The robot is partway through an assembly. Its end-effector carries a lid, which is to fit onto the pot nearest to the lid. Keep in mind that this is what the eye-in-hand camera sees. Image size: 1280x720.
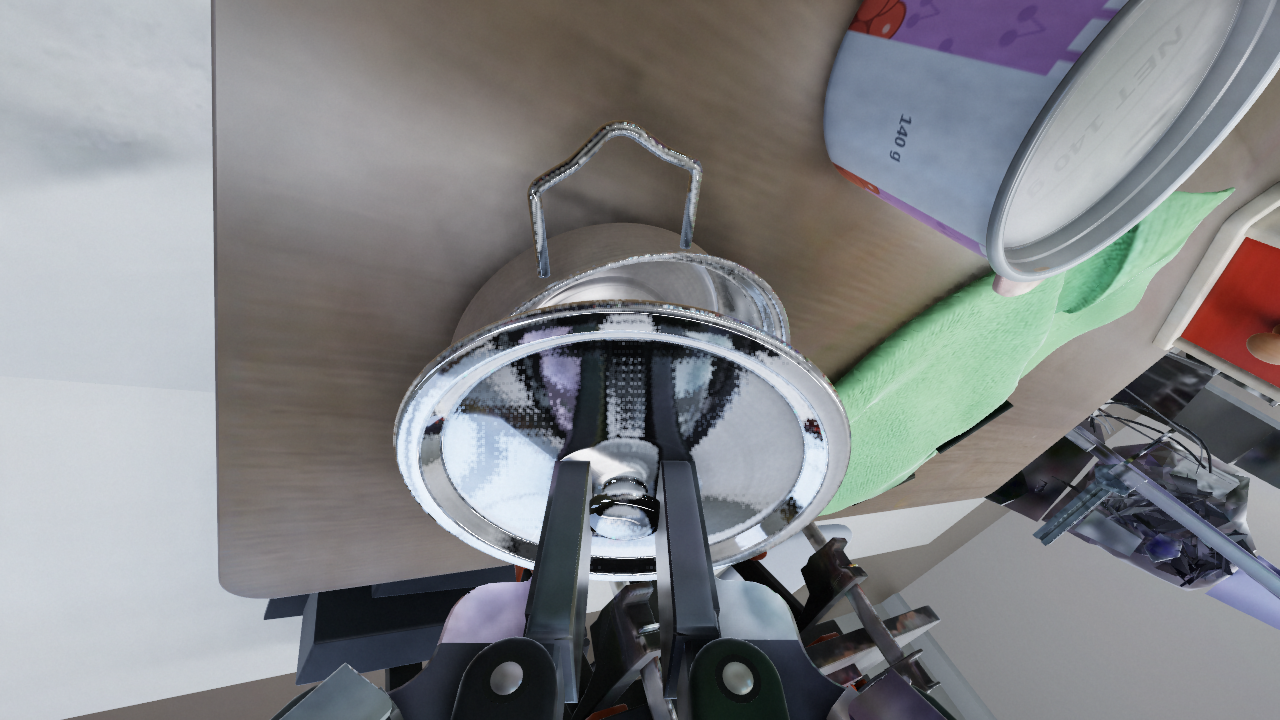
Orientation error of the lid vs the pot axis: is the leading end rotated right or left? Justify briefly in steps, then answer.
Leading end at (624, 472)
10 mm back along its center line: (624, 512)
If it were straight, that would be at (641, 509)
The difference has a component of 16.3 px left
At about 4.69 px/mm, that's 16.3 / 4.69 = 3.5 mm
Its tail end leans asin(3.5 / 10) = 20° that way, so its leading end points right
So: Right
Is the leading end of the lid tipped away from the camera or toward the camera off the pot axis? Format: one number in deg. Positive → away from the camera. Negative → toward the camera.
7
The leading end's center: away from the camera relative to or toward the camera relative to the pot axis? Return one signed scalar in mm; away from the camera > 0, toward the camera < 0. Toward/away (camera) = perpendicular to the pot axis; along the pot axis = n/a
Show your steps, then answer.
Leading end at (624, 472), pot at (632, 418)
Gap along the axis ≈ 19.5 mm
Pushed straight on, it lands at (598, 412)
Its miss has a component of 19.8 px toward the camera
Scale that way ≈ 2.32 px/mm
Offset = 19.8 / 2.32 = 8.5 mm
So: -8.5
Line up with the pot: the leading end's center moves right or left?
Right
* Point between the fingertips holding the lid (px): (624, 495)
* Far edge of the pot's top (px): (666, 497)
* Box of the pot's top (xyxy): [432, 252, 790, 527]
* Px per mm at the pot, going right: 3.7
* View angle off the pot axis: 53°
